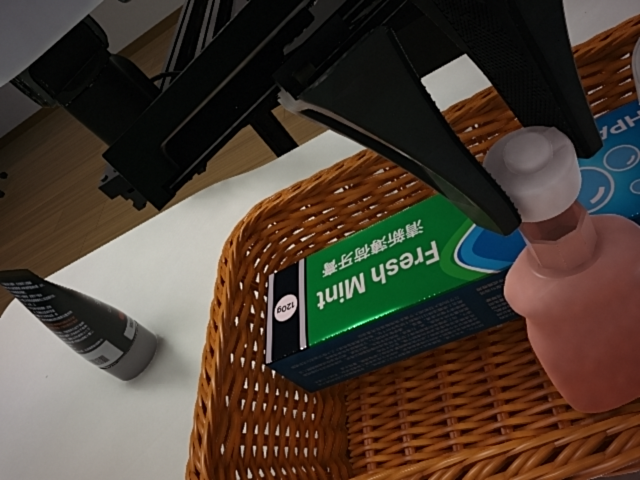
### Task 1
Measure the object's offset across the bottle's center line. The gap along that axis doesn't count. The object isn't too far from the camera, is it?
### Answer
Yes, it is.

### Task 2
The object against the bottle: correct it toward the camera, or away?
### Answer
toward the camera

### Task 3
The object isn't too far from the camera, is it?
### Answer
Yes, it is.

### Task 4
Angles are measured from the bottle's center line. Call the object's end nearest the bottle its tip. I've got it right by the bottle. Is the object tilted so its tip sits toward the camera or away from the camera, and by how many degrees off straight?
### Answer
Tip away from the camera, 8°

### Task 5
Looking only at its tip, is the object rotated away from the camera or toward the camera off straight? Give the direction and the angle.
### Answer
Away from the camera, 8°

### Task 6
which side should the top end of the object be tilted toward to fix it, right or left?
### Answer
left

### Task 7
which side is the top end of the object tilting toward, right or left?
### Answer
right
